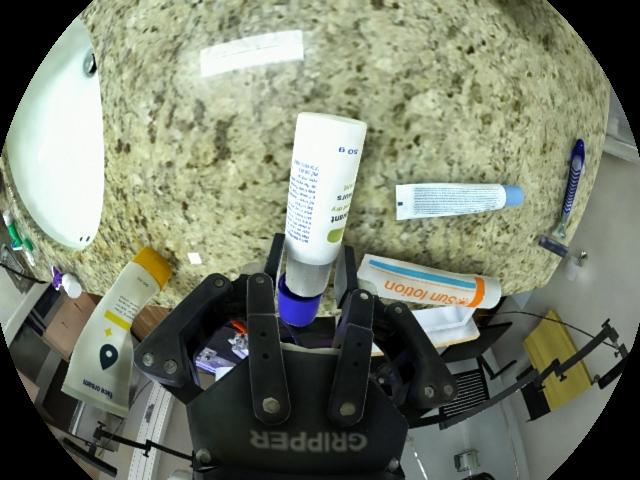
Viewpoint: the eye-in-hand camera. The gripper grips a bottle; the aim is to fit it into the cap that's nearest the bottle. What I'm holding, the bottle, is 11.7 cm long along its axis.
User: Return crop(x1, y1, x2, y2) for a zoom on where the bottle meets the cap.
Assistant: crop(190, 140, 400, 350)
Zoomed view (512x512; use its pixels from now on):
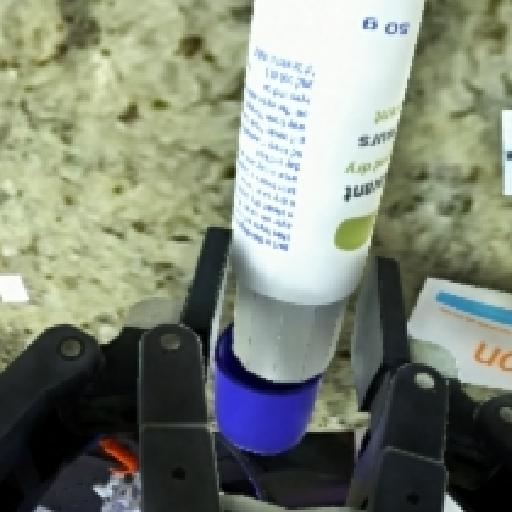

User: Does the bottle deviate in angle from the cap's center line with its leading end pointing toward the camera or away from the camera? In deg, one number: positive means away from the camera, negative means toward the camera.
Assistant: 1

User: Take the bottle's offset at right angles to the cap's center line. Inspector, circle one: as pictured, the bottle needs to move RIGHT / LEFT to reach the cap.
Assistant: Left

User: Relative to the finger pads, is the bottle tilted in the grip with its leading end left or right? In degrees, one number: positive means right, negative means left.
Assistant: 4

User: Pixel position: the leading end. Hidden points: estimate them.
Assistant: (283, 343)

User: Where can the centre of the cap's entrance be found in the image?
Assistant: (271, 351)

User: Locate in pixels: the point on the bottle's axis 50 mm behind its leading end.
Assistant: (305, 209)

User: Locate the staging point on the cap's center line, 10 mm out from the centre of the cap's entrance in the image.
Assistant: (275, 330)

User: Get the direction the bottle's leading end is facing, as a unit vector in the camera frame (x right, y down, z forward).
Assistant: [-0.15, 0.80, 0.58]

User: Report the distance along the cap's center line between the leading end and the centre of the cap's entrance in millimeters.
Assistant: 7.2 mm

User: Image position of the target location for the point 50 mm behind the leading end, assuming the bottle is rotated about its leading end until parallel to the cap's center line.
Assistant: (306, 207)

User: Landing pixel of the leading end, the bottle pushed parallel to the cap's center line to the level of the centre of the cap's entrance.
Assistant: (280, 358)
